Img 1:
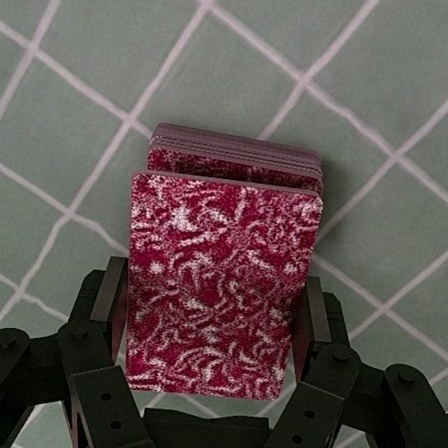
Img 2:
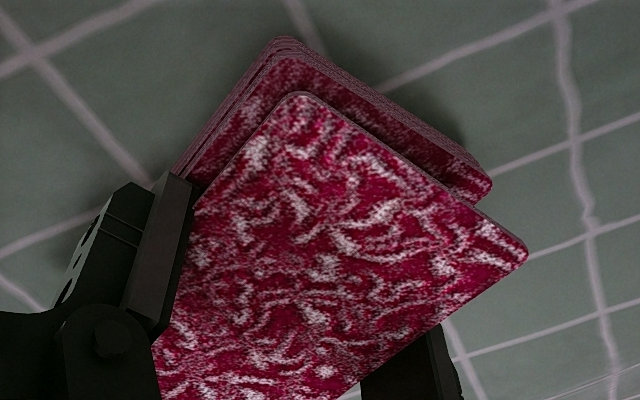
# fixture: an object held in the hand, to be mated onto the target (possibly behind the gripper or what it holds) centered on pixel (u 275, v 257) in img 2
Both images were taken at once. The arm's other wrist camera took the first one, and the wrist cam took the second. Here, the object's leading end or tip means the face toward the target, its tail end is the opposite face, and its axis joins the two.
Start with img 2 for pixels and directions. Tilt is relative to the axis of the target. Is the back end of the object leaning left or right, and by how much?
Left, 7°

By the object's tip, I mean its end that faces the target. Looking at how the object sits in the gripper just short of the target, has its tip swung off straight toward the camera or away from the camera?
Its tip has swung 5° away from the camera.

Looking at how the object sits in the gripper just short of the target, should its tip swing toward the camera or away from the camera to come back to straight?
Its tip should swing 5° toward the camera.

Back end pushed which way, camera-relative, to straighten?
Away from the camera.
